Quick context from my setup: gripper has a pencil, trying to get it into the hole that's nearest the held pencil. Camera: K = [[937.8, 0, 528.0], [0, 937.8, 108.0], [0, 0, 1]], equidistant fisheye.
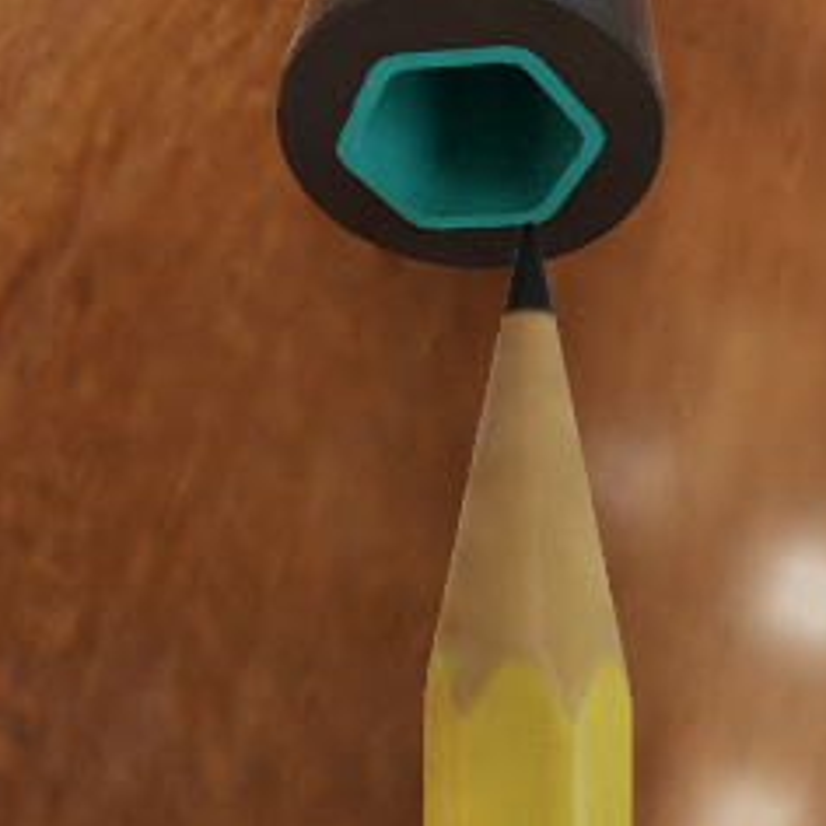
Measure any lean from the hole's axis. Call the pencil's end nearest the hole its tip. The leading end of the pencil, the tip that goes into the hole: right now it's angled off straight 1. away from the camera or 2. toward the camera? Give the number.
2
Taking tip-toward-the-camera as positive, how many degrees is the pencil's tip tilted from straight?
20 degrees
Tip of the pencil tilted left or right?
Left
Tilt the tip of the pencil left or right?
Right
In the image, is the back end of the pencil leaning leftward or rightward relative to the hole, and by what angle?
Rightward, 2°
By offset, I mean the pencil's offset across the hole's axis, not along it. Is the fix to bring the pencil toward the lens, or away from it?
Toward the lens, 1.4 mm.
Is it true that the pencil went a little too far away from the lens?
Yes
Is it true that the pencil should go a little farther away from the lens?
No
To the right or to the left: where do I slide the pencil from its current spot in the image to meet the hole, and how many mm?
To the left, 2.8 mm
